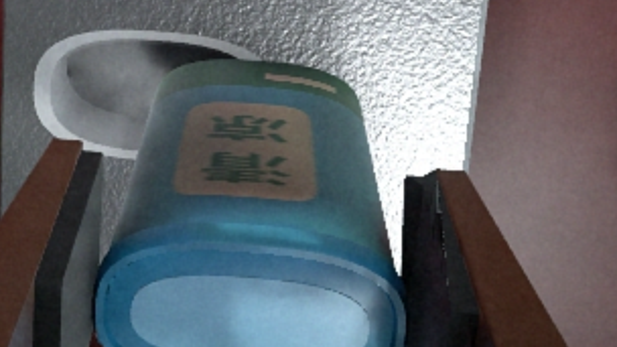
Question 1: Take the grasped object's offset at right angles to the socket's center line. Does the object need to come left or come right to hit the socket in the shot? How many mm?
Left, 19.5 mm
